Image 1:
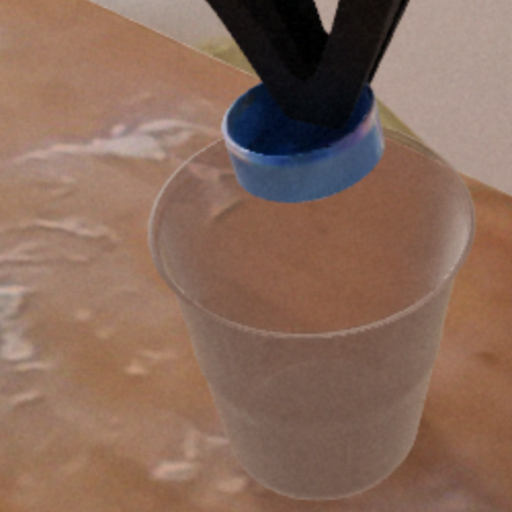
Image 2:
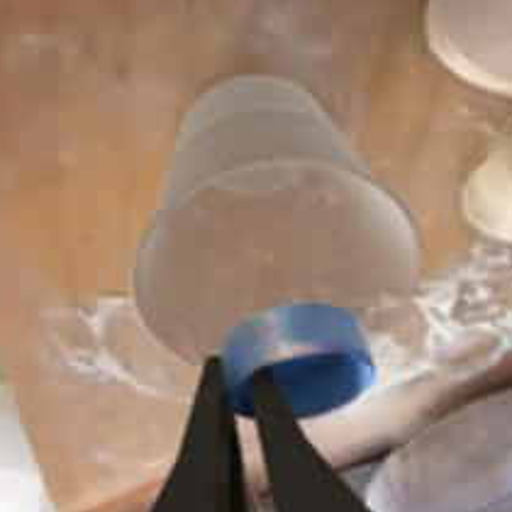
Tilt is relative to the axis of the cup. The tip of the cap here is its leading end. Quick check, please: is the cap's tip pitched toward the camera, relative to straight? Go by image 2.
Yes

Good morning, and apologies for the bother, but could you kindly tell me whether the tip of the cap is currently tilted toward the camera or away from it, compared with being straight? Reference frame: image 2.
Toward
